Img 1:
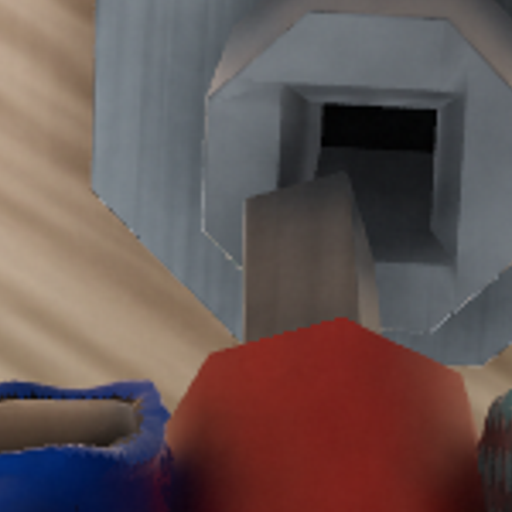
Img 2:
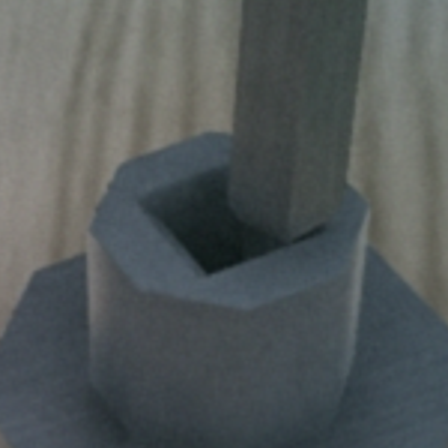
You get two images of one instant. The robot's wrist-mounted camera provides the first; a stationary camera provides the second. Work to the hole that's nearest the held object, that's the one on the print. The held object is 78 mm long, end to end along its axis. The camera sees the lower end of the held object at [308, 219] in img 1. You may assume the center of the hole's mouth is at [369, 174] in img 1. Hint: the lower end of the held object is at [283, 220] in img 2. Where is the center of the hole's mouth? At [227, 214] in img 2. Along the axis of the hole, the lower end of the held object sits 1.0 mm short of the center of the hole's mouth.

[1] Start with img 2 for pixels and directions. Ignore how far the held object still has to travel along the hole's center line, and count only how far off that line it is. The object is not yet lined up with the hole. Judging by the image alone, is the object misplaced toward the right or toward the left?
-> Toward the right
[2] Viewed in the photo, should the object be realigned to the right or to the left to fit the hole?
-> Left
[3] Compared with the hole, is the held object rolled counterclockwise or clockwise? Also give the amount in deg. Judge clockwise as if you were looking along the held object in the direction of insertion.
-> 18 deg counterclockwise
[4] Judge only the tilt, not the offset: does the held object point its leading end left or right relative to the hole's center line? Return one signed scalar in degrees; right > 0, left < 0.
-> -1
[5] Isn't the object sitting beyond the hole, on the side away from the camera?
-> No
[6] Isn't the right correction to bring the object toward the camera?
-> No
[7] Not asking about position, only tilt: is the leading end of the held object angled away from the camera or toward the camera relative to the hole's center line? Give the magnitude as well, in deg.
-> 7 deg toward
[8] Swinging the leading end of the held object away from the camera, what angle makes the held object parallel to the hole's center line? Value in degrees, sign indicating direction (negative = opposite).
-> 7
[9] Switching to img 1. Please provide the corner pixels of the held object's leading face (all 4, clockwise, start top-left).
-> [246, 189], [343, 162], [369, 249], [274, 275]
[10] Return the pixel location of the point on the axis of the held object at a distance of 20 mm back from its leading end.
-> [315, 352]
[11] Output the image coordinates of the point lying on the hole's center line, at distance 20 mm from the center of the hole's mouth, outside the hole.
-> [356, 275]
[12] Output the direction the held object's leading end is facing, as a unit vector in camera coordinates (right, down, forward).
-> [-0.09, -0.33, 0.94]
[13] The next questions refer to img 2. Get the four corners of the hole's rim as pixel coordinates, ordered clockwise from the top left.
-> [138, 199], [251, 158], [319, 229], [202, 273]
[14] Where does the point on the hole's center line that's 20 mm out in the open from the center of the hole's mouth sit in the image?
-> [235, 31]
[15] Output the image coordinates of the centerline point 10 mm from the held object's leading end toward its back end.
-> [293, 122]
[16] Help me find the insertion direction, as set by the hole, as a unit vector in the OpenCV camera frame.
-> [0.12, 0.68, 0.73]
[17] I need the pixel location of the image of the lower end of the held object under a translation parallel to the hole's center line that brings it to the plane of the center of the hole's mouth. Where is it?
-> [283, 228]
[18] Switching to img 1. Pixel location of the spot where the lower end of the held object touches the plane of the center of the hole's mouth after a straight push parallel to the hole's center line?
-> [309, 215]
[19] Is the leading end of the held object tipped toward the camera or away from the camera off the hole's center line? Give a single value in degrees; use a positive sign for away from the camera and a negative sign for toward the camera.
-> -4
